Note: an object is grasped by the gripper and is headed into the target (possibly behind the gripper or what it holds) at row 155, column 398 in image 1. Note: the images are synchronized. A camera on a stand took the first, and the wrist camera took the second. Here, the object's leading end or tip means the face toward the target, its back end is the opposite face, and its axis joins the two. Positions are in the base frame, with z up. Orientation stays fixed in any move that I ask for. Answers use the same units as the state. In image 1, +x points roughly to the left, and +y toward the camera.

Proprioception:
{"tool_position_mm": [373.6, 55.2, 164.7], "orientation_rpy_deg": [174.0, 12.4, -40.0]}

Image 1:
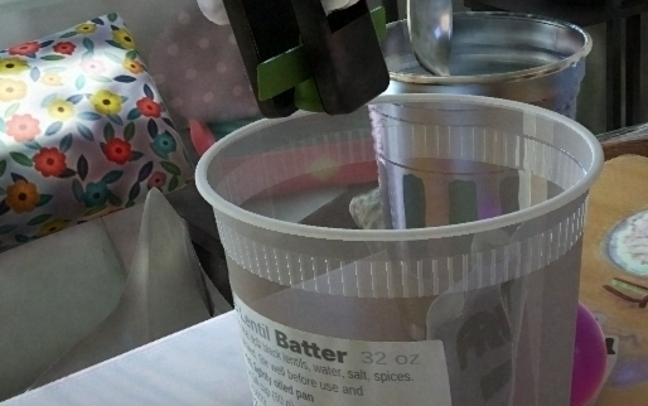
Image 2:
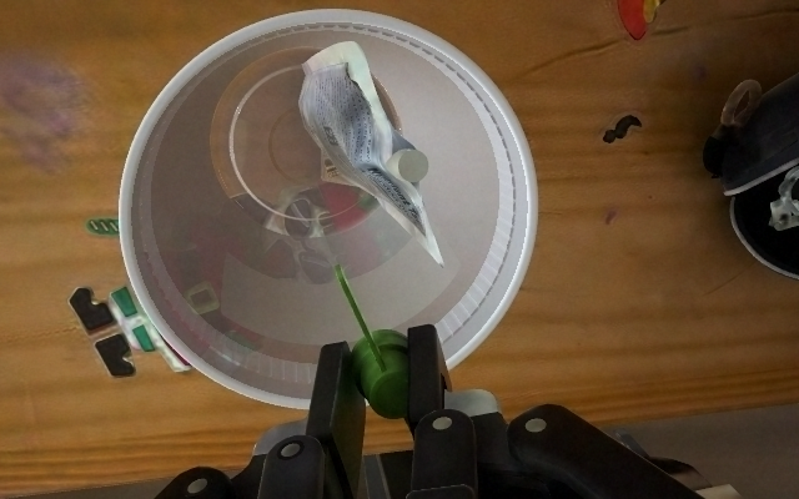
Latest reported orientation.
[174.0, 12.4, -40.0]

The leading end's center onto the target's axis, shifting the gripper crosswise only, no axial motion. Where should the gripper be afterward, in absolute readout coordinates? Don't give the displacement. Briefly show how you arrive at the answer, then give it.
Now at [373.6, 55.2, 164.7]
Move by [-18.8, -24.9, 0.0]
x: 373.6 - 18.8 = 354.8
y: 55.2 - 24.9 = 30.3
z: 164.7 + 0.0 = 164.7
=> [354.8, 30.3, 164.7]

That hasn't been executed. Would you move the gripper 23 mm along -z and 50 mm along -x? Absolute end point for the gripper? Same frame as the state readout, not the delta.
[323.6, 55.2, 141.7]
